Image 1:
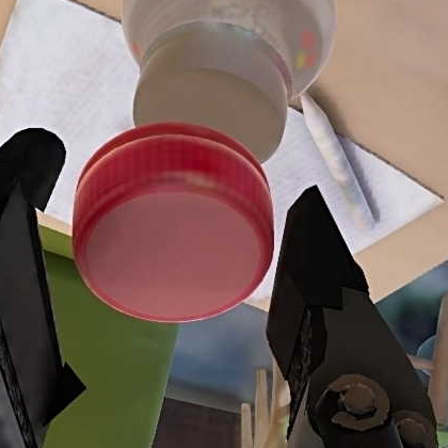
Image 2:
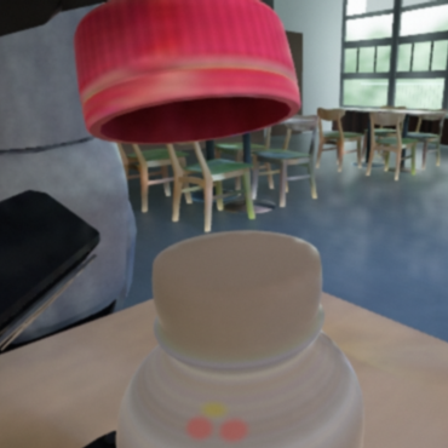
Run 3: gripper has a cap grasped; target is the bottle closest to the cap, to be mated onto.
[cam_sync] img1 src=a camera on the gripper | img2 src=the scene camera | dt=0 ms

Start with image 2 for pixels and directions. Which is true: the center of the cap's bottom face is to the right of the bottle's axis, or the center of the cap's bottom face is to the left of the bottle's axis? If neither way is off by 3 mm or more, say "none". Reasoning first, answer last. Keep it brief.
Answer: Leading end at [200, 123], bottle at [239, 255]
Gap along the axis ≈ 29.2 mm
Pushed straight on, it lands at [210, 257]
Its miss has a component of 28.9 px left
Scale that way ≈ 4.5 px/mm
Offset = 28.9 / 4.5 = 6.4 mm
So: Left
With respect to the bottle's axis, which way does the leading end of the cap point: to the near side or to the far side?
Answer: Near side
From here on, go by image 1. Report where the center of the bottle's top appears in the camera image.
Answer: [207, 125]
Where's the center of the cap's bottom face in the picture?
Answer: [172, 203]
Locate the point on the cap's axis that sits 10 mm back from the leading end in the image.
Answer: [173, 234]
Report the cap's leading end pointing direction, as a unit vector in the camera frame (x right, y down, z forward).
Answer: [0.02, -0.72, 0.69]
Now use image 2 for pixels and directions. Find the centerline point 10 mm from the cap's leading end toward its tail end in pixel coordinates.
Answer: [191, 73]
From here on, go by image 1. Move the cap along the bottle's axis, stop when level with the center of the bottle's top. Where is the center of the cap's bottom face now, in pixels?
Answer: [194, 107]
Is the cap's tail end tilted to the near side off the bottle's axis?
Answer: Yes
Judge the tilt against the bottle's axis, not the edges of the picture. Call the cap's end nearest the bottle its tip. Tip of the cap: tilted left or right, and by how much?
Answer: Left by 8°
